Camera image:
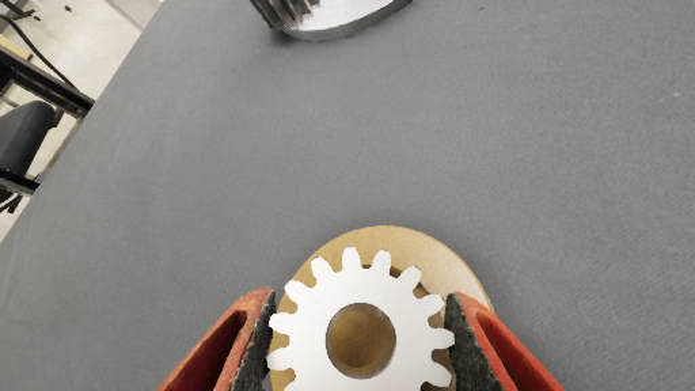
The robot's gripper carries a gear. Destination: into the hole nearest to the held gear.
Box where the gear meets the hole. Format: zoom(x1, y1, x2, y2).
zoom(280, 131, 540, 391)
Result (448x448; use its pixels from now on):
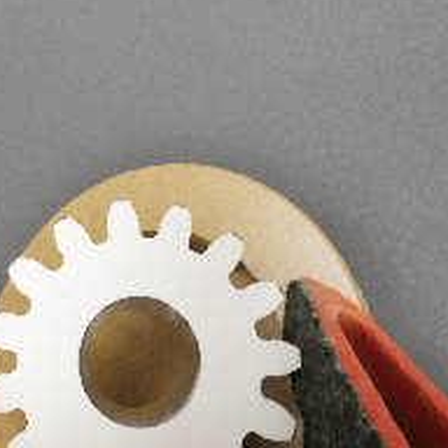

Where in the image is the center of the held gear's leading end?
(131, 357)

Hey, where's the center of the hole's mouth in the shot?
(154, 358)

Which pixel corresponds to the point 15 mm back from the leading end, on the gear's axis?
(136, 358)

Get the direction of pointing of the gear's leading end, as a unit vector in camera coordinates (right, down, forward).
[-0.02, 0.36, 0.93]

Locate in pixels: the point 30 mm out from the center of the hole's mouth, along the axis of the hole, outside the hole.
(77, 337)

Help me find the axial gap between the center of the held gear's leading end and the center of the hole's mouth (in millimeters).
10.6 mm

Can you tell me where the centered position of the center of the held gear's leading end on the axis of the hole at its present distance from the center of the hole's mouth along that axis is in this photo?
(131, 352)

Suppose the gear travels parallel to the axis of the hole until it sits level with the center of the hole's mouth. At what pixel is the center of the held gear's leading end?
(155, 363)

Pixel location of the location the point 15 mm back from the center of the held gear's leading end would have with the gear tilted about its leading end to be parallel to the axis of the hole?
(91, 347)

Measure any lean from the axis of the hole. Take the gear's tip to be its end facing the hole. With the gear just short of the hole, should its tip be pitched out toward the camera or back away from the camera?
Out toward the camera

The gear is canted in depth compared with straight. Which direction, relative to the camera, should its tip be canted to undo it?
Toward the camera

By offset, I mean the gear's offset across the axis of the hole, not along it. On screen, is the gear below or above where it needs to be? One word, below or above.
below

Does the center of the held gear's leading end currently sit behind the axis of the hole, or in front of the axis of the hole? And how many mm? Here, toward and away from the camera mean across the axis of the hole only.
in front, 0.3 mm
